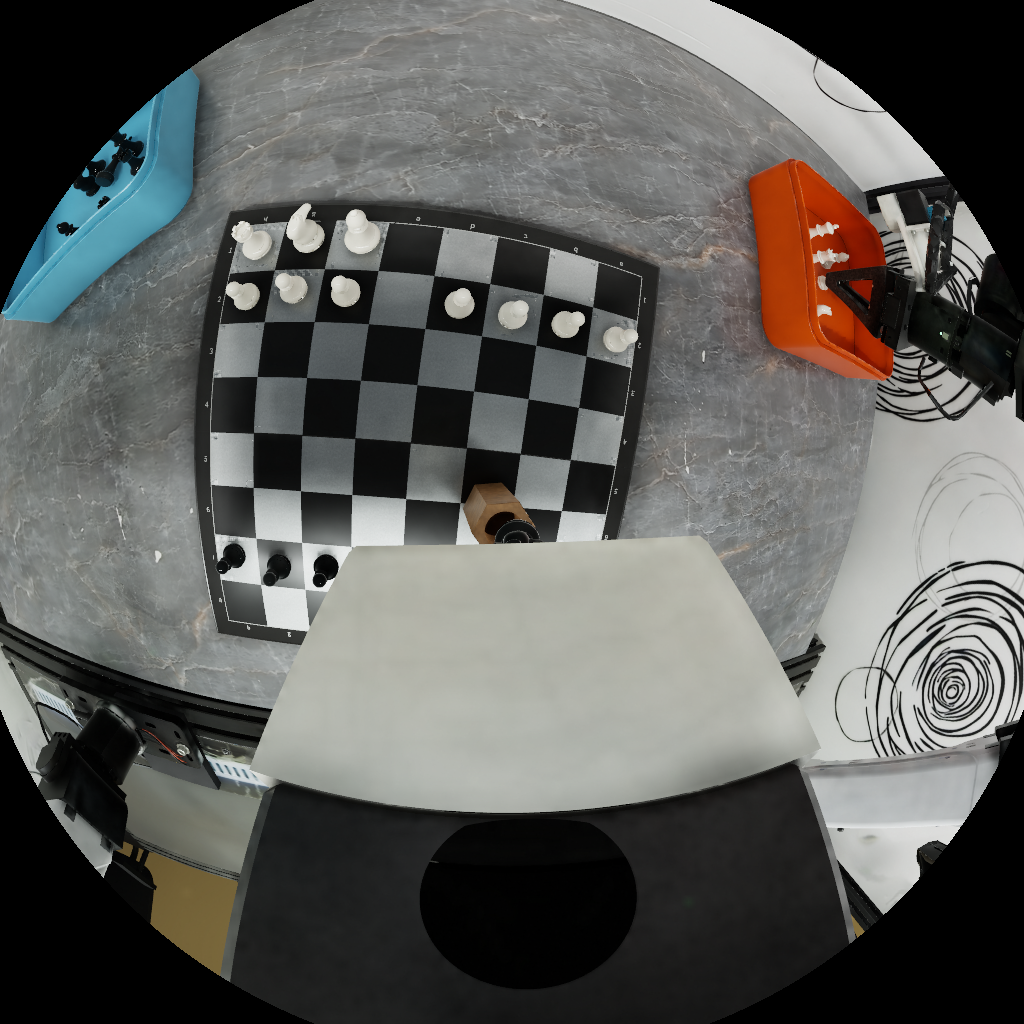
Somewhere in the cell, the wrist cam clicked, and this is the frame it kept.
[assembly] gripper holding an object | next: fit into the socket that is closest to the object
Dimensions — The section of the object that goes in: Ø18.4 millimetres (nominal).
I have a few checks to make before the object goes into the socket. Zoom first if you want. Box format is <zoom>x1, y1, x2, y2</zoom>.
<zoom>470, 480, 570, 580</zoom>
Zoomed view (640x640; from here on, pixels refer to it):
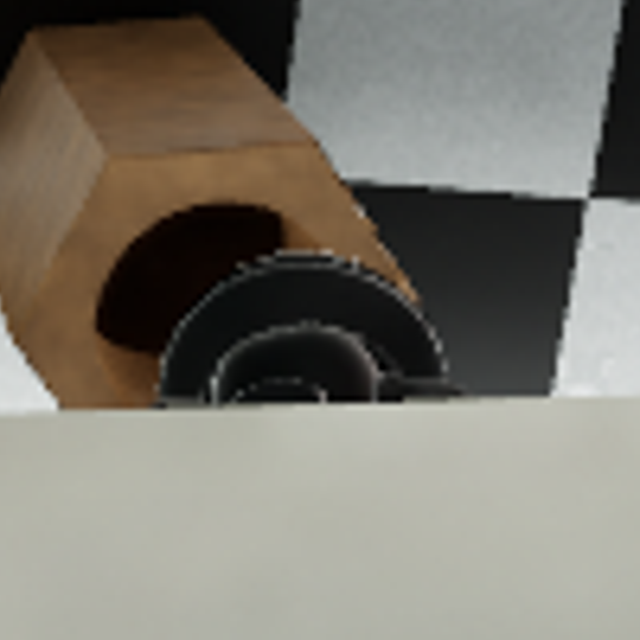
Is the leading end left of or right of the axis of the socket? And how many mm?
right, 0.1 mm
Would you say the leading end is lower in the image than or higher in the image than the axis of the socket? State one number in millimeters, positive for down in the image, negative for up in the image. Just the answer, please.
-5.6
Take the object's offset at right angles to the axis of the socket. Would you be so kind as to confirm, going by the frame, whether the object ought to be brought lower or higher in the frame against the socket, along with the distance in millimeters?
Lower, 5.6 mm
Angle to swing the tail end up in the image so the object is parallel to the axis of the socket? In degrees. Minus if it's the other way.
5
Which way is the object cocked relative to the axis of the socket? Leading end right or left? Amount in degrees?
right, 12°
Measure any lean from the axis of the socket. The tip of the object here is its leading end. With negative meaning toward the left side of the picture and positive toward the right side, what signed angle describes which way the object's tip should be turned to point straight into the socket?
-12°
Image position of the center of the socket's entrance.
(219, 323)
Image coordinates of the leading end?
(301, 371)
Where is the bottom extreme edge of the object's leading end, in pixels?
(301, 491)
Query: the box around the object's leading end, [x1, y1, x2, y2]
[164, 244, 438, 491]
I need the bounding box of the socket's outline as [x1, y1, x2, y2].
[95, 202, 342, 440]
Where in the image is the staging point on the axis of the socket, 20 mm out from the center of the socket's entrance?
(280, 419)
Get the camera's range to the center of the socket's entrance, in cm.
18.2 cm
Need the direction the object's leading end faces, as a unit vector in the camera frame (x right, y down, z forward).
[-0.01, -0.37, 0.93]
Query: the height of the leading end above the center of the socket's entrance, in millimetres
25.6 mm
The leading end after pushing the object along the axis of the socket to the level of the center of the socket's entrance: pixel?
(220, 252)
